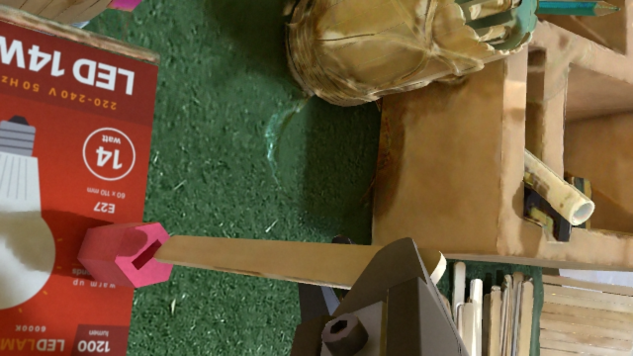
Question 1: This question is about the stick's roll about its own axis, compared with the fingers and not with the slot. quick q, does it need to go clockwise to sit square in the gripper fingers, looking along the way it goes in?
yes
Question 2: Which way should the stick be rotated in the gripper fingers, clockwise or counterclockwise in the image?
Clockwise
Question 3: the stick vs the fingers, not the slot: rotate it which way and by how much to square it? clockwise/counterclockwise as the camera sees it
clockwise, 7.1°
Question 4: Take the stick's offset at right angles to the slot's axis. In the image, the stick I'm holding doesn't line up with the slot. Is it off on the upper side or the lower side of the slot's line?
upper
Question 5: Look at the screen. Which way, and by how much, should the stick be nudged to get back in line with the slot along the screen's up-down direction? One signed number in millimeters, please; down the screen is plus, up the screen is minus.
+2 mm
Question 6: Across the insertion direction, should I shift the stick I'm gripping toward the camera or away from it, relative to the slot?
I should shift it toward the camera.
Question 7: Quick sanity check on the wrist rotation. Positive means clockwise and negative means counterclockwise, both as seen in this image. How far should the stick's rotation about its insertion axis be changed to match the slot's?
5.6°
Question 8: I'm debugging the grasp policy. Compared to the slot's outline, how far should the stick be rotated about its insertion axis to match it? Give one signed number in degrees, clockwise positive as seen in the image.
5.6°
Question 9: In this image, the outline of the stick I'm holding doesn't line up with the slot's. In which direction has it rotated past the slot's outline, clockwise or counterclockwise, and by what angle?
Counterclockwise, 5.6°.
